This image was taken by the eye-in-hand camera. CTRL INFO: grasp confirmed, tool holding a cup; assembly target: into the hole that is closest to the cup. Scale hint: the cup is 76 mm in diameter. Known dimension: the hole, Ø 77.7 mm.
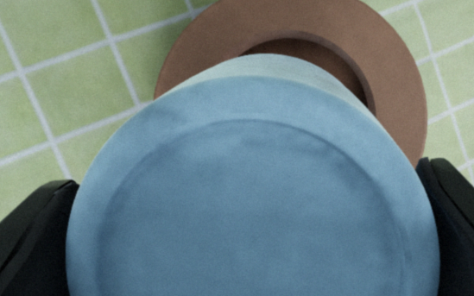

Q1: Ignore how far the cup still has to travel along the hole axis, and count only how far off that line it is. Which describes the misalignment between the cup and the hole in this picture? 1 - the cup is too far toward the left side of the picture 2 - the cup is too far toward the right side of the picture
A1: 1

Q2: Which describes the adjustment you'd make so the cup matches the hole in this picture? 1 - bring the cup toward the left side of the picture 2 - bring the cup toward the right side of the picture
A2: 2

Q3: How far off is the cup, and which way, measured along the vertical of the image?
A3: 13 mm toward the bottom

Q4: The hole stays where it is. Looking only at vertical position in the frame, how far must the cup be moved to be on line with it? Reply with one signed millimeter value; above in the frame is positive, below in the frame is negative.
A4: +13 mm

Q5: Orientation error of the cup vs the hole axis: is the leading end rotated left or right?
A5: Left

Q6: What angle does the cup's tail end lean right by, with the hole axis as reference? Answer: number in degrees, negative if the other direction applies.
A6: 5

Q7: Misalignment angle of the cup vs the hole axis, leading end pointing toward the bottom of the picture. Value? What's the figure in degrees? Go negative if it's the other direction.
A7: -2

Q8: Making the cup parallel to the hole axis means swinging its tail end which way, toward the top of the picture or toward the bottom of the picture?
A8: Up
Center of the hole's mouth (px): (283, 120)
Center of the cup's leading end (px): (264, 163)
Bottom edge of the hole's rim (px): (283, 209)
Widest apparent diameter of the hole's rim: 181 px
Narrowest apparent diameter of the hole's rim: 178 px
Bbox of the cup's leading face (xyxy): [156, 53, 376, 270]
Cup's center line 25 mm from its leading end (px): (261, 180)
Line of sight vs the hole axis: 5 deg
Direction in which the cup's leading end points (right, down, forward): [0.05, -0.07, 1.00]

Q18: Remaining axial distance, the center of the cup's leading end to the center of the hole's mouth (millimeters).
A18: Unclear when looking along the axis: probably 26 to 44 mm. A look from the side would settle it.
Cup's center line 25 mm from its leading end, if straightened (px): (254, 177)
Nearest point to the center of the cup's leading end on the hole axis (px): (275, 125)
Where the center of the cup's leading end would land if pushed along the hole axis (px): (274, 150)
